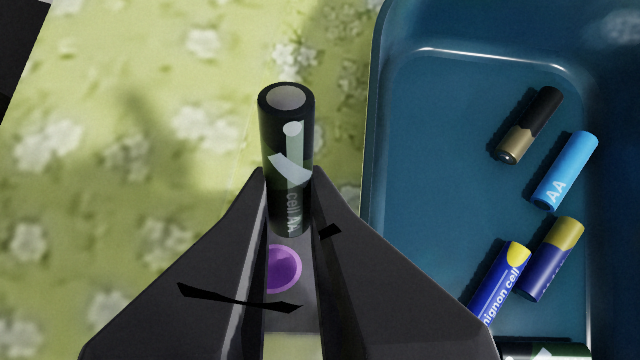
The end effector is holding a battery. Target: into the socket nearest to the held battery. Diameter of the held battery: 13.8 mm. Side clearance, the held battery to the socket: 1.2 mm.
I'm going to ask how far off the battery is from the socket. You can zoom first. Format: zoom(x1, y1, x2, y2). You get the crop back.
zoom(200, 60, 440, 300)
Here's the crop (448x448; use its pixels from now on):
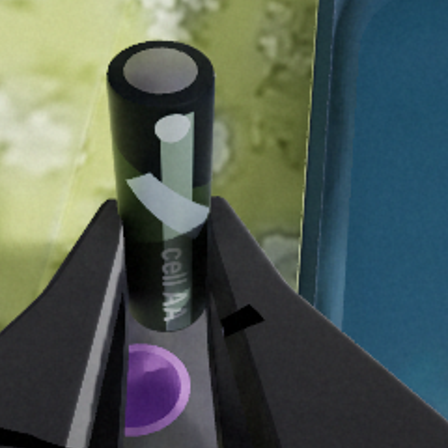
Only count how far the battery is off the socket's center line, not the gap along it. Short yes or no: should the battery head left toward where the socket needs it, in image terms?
Yes
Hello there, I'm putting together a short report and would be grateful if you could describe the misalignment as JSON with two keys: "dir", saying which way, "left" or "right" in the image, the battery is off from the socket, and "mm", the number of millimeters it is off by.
{"dir": "right", "mm": 6.9}
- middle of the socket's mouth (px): (136, 387)
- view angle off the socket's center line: 34°
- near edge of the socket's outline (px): (139, 427)
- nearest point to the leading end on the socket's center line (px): (129, 333)
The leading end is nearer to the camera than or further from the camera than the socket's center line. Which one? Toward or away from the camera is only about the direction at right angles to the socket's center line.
further
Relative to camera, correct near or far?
Near
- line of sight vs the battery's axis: 36°
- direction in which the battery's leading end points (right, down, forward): [-0.04, 0.66, 0.75]
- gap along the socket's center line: 16.0 mm
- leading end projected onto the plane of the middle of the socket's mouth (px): (171, 360)
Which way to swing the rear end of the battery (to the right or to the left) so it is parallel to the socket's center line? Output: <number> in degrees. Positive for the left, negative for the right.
1
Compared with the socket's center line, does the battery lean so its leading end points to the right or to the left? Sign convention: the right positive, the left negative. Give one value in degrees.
-1
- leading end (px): (166, 305)
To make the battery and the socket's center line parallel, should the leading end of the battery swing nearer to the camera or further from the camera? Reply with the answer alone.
nearer
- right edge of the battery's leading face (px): (203, 301)
